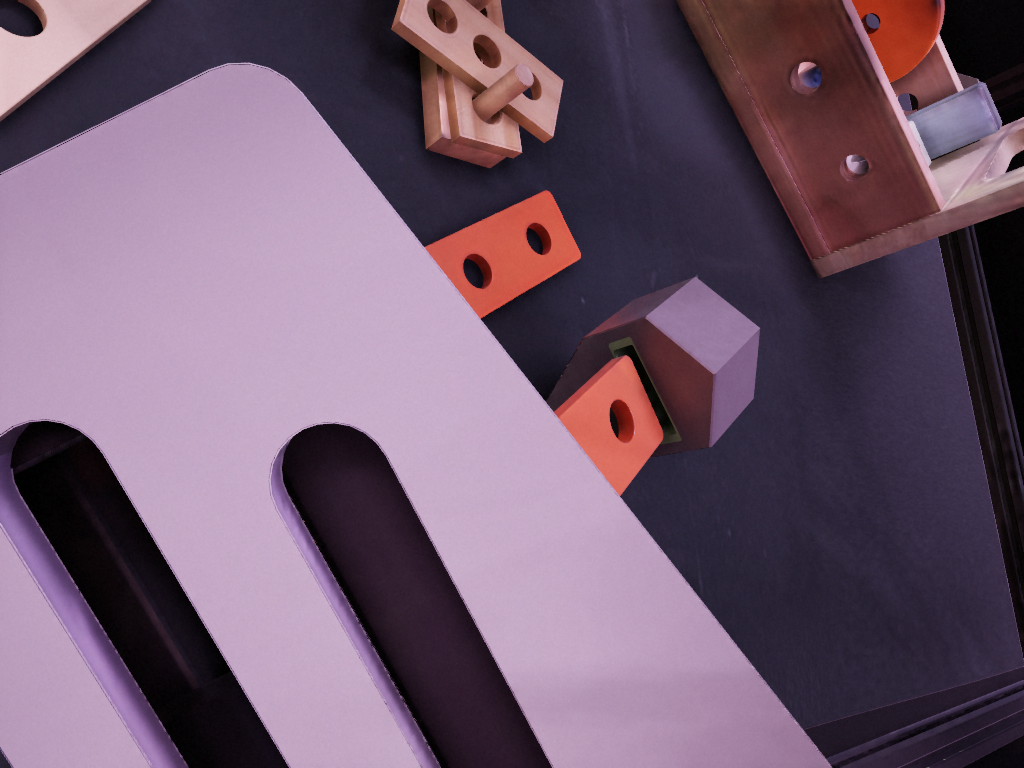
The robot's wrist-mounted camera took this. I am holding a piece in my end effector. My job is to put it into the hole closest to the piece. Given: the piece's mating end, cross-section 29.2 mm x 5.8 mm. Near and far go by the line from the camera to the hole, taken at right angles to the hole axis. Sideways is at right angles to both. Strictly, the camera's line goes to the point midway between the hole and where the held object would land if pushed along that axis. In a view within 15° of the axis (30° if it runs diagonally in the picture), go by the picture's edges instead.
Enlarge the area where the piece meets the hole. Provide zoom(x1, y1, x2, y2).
zoom(530, 270, 750, 490)
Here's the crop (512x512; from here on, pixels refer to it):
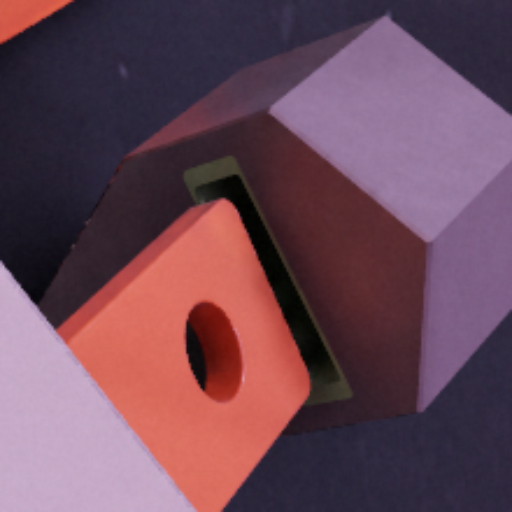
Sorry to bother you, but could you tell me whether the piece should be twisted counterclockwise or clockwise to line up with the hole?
Counterclockwise
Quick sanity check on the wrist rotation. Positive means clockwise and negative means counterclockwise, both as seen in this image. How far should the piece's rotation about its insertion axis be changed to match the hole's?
-2.7°
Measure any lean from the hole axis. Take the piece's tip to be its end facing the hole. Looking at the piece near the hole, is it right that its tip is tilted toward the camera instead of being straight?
No
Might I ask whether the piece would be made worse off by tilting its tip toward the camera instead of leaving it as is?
No
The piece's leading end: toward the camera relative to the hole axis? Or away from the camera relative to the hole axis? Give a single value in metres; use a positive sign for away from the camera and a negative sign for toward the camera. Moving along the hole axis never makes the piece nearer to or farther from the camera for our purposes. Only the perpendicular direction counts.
-0.002
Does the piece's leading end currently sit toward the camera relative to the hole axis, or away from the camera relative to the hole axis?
Toward
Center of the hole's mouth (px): (267, 284)
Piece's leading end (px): (255, 294)
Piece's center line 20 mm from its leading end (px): (192, 362)
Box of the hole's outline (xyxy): [192, 173, 342, 390]
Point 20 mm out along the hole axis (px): (189, 356)
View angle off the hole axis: 41.8 degrees
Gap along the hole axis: 0.005 m
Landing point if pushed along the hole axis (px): (274, 276)
